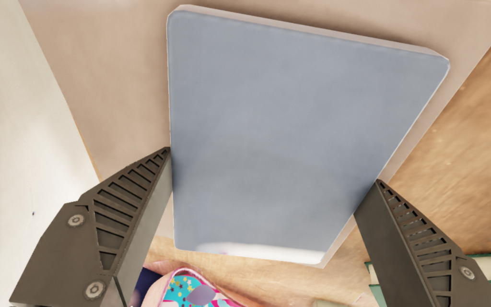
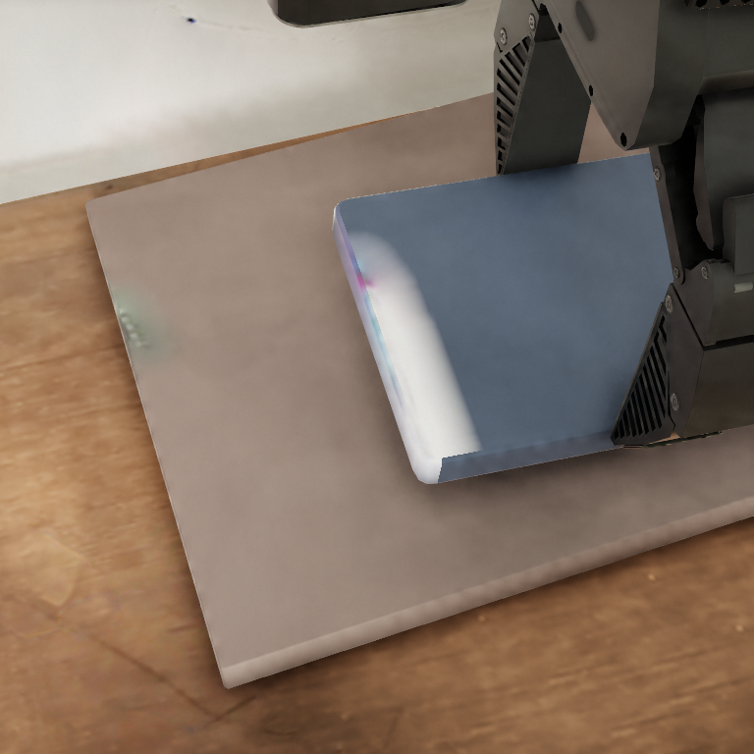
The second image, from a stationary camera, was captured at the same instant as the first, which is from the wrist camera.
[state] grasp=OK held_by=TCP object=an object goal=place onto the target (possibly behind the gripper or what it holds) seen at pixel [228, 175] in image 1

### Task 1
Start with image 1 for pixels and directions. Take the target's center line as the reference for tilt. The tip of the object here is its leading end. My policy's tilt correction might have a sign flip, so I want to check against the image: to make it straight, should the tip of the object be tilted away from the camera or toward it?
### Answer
The tip should be tilted toward the camera.
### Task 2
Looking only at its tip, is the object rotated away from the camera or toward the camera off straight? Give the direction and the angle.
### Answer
Away from the camera, 6°
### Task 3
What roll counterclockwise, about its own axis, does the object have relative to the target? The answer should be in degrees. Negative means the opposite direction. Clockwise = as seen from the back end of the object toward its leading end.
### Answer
-3
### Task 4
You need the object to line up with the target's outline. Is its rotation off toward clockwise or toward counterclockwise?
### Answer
It's off toward clockwise.
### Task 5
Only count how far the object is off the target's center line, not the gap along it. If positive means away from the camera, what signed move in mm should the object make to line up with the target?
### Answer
+31.1 mm
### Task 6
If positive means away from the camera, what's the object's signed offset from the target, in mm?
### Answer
-31.1 mm
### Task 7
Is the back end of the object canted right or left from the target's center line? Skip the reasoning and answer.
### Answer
Right
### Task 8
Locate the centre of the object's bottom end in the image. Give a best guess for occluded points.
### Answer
(269, 168)
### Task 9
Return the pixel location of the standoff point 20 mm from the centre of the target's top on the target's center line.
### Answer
(222, 198)
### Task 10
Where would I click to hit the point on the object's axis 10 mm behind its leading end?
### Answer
(270, 181)
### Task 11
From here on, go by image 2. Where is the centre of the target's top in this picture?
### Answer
(475, 313)
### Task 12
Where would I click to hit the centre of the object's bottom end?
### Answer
(591, 311)
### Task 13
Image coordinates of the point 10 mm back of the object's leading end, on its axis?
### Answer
(597, 293)
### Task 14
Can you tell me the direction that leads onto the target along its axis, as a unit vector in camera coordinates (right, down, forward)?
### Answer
[0.03, 0.63, 0.78]
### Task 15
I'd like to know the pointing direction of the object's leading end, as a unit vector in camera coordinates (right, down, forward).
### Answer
[-0.10, 0.57, 0.82]
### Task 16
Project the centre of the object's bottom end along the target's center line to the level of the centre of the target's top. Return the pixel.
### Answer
(588, 342)
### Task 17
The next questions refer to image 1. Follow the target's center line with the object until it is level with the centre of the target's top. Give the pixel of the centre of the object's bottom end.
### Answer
(271, 150)
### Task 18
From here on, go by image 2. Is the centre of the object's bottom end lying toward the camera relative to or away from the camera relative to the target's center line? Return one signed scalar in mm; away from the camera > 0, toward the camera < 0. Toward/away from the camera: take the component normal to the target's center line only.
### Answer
-10.1
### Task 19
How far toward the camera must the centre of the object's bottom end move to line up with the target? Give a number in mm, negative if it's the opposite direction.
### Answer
-10.1
